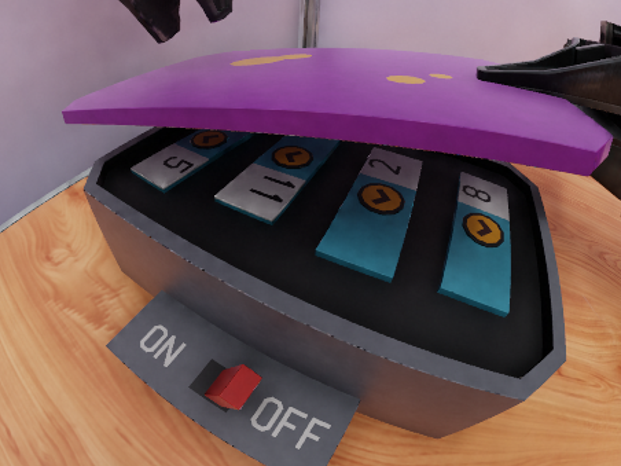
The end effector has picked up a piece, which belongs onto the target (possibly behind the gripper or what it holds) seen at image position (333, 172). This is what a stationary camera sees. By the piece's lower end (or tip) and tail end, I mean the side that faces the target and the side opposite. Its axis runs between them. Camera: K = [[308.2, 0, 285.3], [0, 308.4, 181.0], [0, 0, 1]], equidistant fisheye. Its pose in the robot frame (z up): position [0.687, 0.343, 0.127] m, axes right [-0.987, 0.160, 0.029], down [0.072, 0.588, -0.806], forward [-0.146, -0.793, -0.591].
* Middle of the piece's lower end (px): [310, 76]
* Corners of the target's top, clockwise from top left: [67, 177], [235, 86], [534, 172], [566, 410]
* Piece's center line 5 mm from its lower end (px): [310, 65]
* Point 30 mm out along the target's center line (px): [342, 104]
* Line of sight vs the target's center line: 56°
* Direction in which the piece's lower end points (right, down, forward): [0.07, 0.86, 0.50]
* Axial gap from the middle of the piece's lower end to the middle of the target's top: 33 mm
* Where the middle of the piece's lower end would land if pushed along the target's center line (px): [306, 144]
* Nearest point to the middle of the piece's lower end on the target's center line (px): [342, 97]
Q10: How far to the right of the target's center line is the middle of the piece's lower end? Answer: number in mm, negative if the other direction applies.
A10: -13
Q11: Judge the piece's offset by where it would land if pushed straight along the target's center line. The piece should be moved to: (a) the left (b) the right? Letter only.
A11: b
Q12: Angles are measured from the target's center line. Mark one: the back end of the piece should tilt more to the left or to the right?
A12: right
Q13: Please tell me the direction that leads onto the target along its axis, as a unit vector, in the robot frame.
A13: [0.00, 0.00, -1.00]
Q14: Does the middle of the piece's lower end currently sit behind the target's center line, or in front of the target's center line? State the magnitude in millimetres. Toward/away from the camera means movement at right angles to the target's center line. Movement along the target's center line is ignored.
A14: 21 mm behind
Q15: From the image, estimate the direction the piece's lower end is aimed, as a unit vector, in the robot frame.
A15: [-0.08, 0.12, -0.99]
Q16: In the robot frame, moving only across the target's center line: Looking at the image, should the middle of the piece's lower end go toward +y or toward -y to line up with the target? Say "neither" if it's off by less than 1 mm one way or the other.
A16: +y
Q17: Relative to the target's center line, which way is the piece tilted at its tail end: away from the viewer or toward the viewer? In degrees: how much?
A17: 5° away
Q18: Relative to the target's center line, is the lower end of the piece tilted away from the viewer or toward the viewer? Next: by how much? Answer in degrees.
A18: 5° toward
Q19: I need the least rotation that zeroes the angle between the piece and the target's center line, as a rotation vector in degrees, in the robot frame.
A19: [-7, -5, 0]
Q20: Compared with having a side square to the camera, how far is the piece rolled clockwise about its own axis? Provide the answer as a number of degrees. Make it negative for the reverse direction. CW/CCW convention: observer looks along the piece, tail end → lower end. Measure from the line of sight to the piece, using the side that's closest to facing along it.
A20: 19
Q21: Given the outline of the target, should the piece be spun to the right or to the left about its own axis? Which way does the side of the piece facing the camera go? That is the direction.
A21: Left
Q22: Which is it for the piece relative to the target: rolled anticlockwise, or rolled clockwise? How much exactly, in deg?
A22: 7° anticlockwise
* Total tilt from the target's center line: 9°
